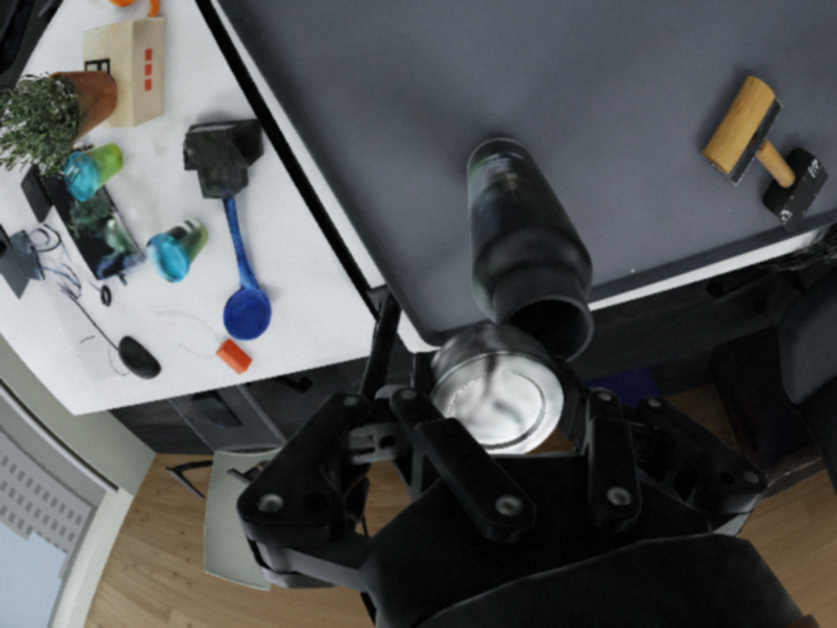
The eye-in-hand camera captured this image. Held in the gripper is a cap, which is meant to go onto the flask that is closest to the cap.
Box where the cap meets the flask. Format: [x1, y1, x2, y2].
[260, 140, 640, 520]
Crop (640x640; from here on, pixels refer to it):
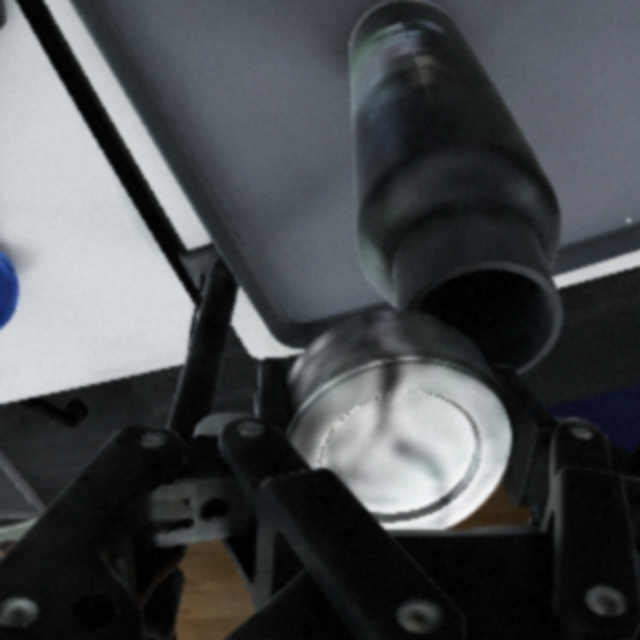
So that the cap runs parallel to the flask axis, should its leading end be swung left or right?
Right
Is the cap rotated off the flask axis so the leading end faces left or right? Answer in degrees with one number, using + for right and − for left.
-8
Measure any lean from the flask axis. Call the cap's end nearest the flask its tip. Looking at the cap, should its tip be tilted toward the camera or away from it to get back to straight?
toward
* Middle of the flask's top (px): [482, 329]
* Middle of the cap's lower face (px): [387, 407]
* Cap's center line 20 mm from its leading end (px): [399, 453]
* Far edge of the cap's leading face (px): [405, 485]
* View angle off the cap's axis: 34°
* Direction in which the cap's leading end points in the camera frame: [0.03, -0.39, 0.92]
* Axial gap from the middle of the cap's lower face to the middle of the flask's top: 22.6 mm
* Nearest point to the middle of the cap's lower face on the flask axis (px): [495, 389]
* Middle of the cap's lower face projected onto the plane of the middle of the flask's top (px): [384, 347]
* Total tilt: 17°
